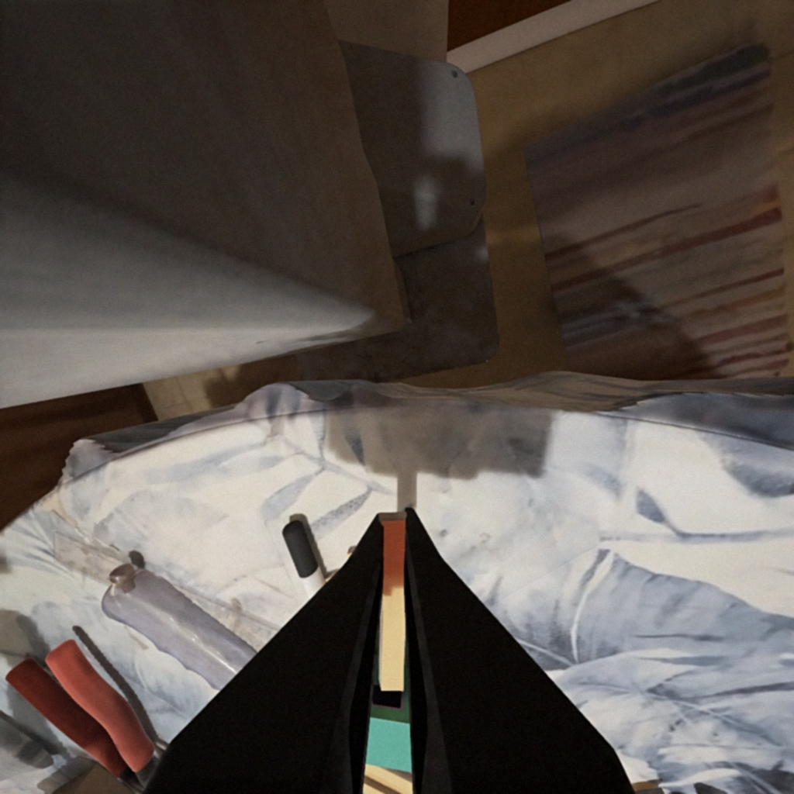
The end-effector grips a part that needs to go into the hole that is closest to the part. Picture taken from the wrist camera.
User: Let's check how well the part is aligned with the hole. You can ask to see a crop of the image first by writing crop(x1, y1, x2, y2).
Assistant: crop(310, 620, 450, 760)
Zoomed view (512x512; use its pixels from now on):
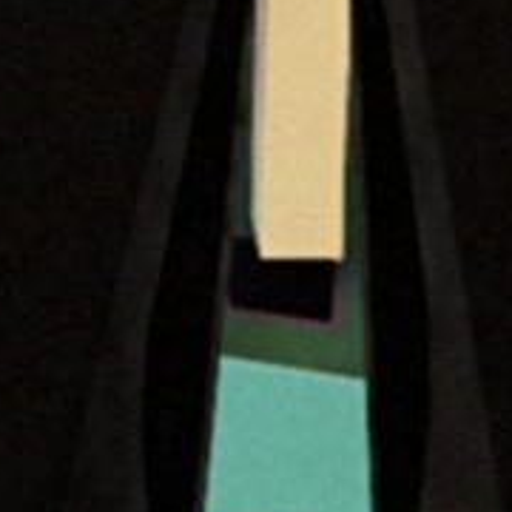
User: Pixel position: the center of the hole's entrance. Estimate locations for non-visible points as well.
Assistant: (277, 277)
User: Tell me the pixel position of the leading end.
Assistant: (296, 238)
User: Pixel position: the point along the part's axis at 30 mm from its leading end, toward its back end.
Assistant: (297, 78)
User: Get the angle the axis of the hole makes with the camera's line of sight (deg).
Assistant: 29 degrees
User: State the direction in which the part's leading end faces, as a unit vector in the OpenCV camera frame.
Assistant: [-0.01, 0.94, 0.33]
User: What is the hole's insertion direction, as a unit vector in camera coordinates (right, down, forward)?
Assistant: [0.00, 0.97, 0.24]
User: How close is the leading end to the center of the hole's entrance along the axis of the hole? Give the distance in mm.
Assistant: 1.9 mm
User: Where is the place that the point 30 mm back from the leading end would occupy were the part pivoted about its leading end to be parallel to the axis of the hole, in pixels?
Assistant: (295, 51)
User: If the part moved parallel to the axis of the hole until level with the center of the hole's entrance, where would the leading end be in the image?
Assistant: (296, 249)
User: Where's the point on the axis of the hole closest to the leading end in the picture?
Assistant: (277, 266)
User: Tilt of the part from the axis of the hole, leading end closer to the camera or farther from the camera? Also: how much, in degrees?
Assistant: farther, 5 degrees
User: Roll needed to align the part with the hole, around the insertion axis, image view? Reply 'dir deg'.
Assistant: cw 6
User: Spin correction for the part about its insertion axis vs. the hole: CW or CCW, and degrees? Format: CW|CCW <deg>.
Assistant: CW 6
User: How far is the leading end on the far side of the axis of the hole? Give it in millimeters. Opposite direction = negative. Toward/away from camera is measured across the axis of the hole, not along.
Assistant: 2.5
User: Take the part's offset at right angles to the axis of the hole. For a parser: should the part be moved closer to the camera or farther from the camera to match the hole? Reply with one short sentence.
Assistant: It should be moved closer to the camera.
